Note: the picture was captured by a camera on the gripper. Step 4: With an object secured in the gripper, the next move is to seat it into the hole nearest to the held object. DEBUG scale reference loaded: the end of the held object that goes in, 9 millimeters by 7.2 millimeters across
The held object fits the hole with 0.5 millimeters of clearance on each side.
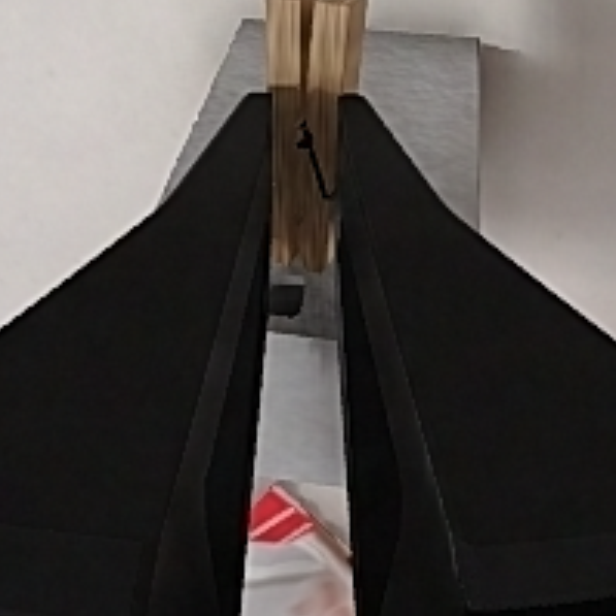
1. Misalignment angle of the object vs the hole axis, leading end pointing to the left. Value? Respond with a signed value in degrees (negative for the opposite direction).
1.3
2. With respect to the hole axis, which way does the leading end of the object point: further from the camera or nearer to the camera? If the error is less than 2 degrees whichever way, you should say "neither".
nearer
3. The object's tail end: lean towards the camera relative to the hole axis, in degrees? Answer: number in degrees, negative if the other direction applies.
-11.5
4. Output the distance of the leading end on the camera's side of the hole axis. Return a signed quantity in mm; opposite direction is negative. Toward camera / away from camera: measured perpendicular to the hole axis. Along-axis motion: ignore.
0
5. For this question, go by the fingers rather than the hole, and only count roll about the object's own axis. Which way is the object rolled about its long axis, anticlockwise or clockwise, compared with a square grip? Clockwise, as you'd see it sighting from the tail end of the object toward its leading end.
clockwise
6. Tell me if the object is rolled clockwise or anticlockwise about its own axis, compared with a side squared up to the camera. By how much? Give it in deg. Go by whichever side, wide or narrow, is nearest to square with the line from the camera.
21.0 degrees clockwise
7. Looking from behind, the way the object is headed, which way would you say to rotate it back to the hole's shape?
Counterclockwise.
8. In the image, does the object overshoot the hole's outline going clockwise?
Yes.
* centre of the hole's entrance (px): (267, 293)
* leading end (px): (305, 257)
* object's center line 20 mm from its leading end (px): (312, 121)
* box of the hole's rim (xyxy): [227, 269, 306, 317]
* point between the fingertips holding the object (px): (304, 131)
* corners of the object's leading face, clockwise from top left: (287, 240), (343, 253), (325, 276), (267, 262)
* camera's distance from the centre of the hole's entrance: 13.2 cm
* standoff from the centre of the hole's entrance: 7 mm
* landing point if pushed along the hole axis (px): (304, 292)
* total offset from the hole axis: 5 mm
